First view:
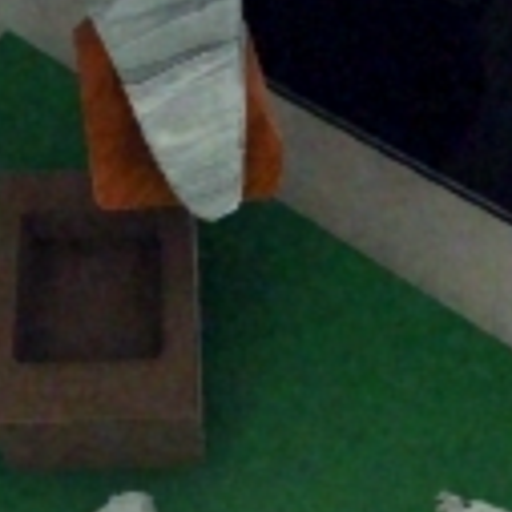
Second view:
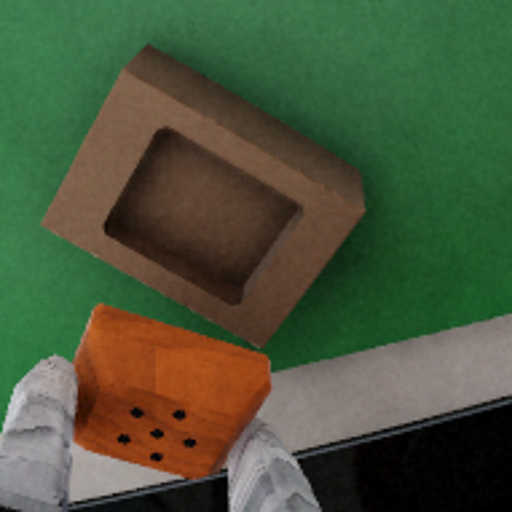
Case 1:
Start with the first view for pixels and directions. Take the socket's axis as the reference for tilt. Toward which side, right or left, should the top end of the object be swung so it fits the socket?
left

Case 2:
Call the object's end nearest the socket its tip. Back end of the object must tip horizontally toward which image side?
Left

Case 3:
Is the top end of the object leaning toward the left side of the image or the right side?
Right side

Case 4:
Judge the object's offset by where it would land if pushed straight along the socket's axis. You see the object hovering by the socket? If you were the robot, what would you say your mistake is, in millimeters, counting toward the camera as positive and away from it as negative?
-4.0 mm

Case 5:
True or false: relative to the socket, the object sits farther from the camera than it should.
True

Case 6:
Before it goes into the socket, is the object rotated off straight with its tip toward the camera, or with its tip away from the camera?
It's rotated with its tip toward the camera.

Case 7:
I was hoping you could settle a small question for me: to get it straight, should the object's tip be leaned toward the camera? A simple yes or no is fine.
No

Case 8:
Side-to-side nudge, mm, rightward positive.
-26.2 mm

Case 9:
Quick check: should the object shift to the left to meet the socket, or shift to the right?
It should shift to the left.

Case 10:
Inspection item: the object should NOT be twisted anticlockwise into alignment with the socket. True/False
True

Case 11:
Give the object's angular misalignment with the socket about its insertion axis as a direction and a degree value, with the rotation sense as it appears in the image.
anticlockwise 7 deg

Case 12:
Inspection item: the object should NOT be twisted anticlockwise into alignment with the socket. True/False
True
